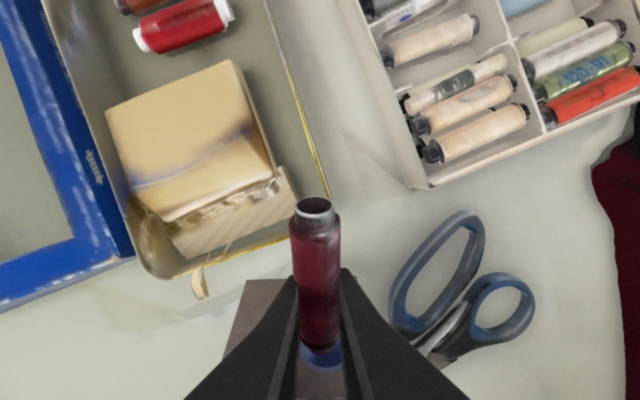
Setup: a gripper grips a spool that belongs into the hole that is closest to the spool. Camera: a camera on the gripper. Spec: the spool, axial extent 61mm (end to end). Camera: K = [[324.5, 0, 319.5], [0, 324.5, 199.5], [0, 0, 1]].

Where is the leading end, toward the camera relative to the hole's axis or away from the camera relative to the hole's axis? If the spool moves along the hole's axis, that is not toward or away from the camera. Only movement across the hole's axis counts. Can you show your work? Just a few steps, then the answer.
Leading end at (320, 341), hole at (326, 348)
Gap along the axis ≈ 7.0 mm
Pushed straight in, it lands at (321, 354)
Its miss has a component of 5.5 px toward the camera
Scale that way ≈ 2.11 px/mm
Offset = 5.5 / 2.11 = 2.6 mm
Answer: toward
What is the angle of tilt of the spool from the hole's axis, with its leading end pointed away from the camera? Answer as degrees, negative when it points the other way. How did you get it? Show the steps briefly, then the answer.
Leading end at (320, 341)
50 mm back along its center line: (315, 234)
If it were straight, that would be at (314, 229)
The difference has a component of 5.3 px toward the camera
At about 1.6 px/mm, that's 5.3 / 1.6 = 3.3 mm
Its tail end leans asin(3.3 / 50) = 4° that way, so its leading end points away from the camera
Answer: 4
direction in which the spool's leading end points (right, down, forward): [0.03, 0.88, 0.48]
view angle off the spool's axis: 38 degrees
